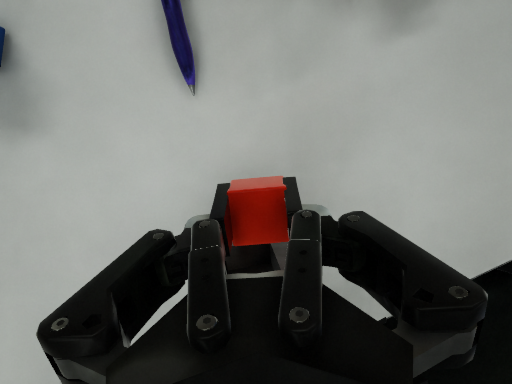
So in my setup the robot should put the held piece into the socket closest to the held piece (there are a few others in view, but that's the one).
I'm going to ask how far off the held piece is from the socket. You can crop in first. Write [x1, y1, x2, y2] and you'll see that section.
[170, 120, 370, 320]
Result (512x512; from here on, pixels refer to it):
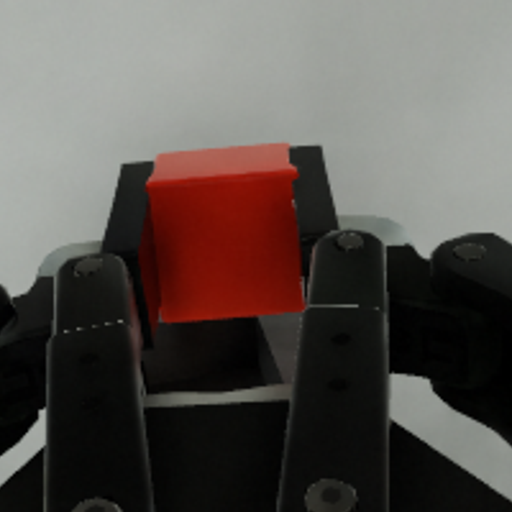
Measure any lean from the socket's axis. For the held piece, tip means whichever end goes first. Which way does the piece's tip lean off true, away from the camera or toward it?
Toward
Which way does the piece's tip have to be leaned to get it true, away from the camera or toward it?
Away
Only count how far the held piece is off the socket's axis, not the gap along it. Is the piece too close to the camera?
Yes.
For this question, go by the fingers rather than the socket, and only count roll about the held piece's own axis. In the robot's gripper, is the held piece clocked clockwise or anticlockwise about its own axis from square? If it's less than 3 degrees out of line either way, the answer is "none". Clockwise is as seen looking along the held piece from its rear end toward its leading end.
none
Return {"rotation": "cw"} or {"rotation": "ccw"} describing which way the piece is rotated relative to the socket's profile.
{"rotation": "cw"}
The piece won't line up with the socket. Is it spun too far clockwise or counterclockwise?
It's spun 10° too far clockwise.
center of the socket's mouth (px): (191, 357)
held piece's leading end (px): (235, 294)
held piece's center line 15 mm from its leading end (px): (228, 227)
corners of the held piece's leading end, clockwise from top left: (170, 278), (301, 267), (311, 313), (159, 326)
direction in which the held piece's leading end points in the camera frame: [0.10, 0.97, 0.22]
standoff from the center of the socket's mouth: 19.1 mm
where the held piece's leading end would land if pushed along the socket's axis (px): (243, 369)
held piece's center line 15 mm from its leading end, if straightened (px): (229, 231)
